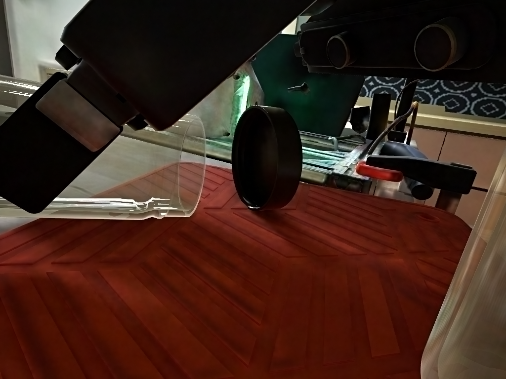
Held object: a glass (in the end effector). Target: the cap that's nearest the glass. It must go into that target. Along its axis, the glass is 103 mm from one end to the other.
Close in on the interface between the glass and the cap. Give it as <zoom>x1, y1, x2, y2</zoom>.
<zoom>70, 30, 330, 290</zoom>
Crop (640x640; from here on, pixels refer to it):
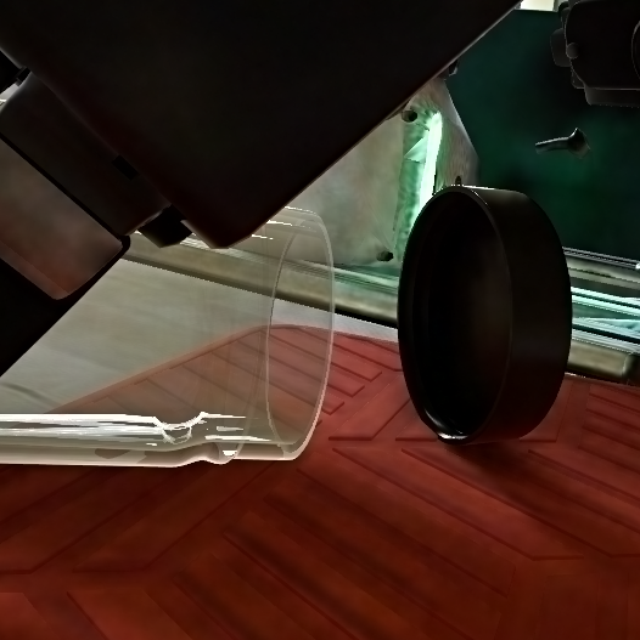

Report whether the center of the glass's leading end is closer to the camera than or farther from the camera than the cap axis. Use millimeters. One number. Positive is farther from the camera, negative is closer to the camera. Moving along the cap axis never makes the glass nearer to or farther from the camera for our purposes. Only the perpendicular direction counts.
+1.0

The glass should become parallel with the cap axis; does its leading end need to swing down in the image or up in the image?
Up

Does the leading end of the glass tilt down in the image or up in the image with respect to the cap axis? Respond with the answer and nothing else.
Down
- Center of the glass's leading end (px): [295, 336]
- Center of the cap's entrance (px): [446, 317]
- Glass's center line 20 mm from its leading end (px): [178, 324]
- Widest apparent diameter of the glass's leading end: 249 px
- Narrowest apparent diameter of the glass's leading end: 67 px
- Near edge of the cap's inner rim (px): [510, 315]
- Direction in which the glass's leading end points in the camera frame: [0.89, 0.07, 0.46]
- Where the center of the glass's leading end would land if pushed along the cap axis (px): [444, 334]
